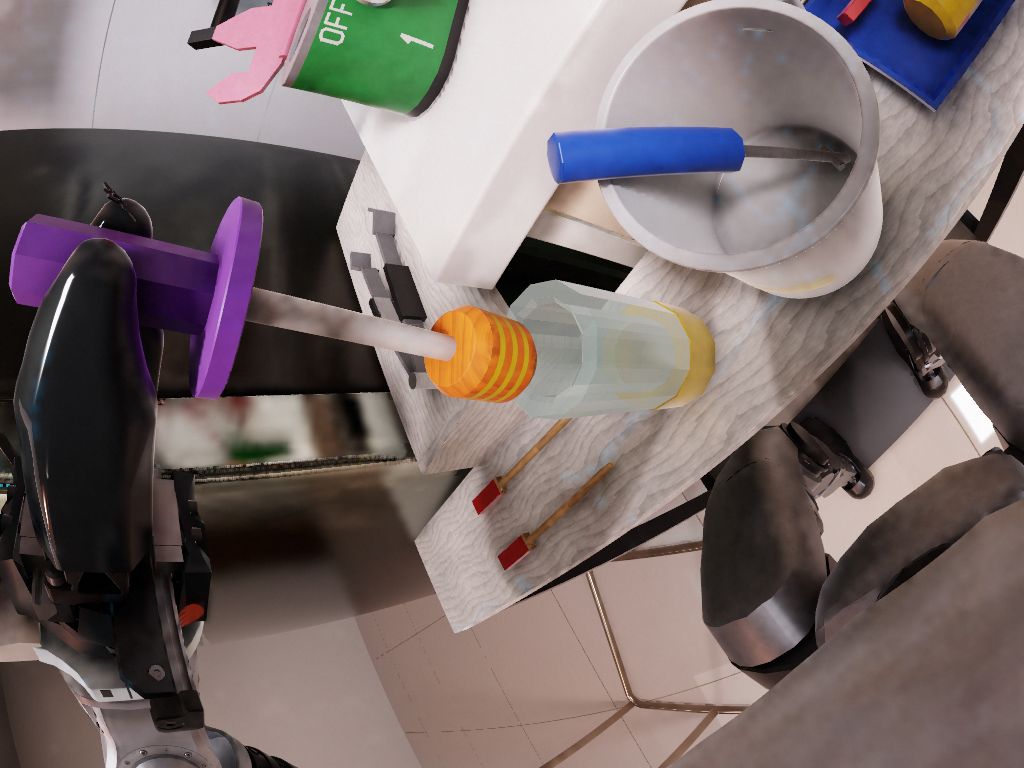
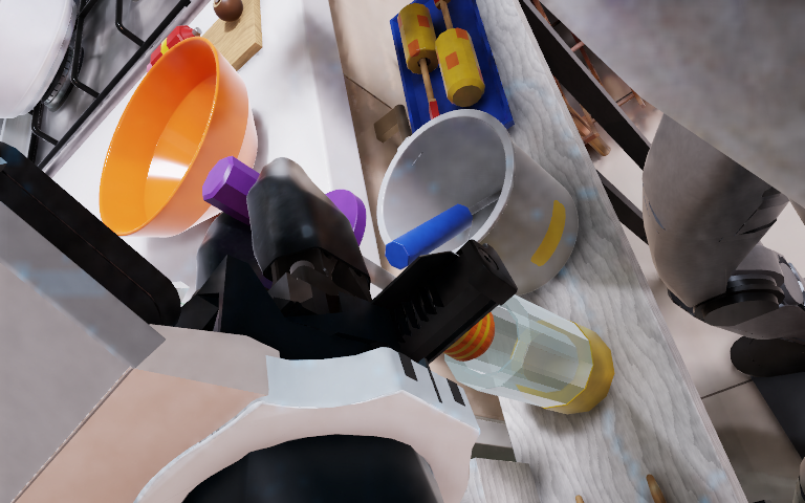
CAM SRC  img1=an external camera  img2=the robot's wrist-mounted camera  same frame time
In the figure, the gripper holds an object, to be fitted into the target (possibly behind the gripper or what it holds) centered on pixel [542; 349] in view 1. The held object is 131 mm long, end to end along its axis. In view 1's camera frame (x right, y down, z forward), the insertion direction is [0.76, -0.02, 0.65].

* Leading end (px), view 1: [510, 362]
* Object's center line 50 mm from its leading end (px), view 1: [372, 331]
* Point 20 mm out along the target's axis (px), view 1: [495, 347]
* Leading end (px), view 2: [475, 335]
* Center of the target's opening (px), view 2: [484, 337]
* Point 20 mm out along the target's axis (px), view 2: [458, 328]
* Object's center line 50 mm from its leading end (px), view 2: [395, 287]
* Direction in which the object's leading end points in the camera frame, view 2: [0.68, 0.45, 0.58]
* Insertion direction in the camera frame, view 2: [0.64, 0.30, 0.70]
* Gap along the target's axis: 13.5 mm
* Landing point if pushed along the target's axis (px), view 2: [491, 342]
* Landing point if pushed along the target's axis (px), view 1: [541, 363]
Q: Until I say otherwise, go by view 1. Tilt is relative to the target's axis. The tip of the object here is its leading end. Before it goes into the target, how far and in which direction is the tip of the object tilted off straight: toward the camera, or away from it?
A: 8° away from the camera
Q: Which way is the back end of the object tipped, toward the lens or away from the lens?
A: Toward the lens
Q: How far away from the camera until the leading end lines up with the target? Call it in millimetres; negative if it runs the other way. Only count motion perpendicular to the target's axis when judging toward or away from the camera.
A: -0.4
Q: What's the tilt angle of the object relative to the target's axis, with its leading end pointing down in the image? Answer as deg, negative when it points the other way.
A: +8
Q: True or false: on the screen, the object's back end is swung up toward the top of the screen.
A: True
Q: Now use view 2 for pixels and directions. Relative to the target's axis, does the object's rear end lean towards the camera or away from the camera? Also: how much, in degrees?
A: Away, 8°
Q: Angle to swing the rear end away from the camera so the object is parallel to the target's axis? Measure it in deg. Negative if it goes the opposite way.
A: -8
